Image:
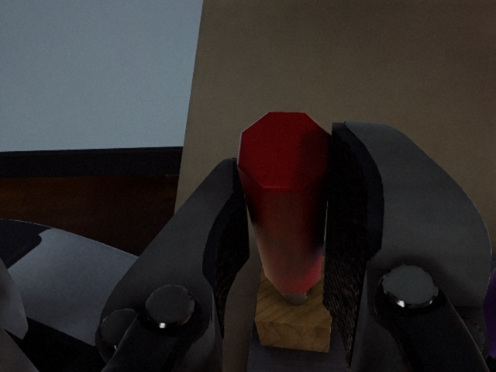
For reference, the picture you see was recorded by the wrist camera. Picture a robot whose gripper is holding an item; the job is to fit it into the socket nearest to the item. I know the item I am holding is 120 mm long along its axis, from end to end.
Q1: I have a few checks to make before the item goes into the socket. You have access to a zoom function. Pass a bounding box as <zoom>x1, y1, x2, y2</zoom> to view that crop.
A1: <zoom>230, 230, 330, 330</zoom>
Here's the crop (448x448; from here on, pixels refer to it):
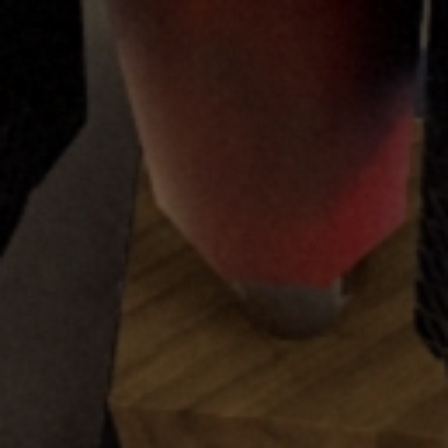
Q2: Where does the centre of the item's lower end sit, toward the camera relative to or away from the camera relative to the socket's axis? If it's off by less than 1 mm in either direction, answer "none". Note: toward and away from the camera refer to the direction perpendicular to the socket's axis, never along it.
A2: Toward
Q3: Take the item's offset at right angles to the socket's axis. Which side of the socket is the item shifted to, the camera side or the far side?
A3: The camera side, 3.8 mm.
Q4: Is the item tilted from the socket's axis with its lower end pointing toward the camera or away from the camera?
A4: Away
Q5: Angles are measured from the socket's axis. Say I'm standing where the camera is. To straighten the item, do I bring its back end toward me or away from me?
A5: Away
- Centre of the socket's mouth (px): (292, 259)
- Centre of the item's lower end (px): (293, 295)
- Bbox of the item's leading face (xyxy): [245, 249, 340, 343]
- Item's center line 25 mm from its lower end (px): (287, 220)
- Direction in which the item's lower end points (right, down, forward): [0.10, 0.43, 0.90]
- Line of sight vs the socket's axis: 22°
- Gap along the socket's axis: 1.1 mm
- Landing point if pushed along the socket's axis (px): (293, 300)
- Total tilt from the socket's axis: 8°
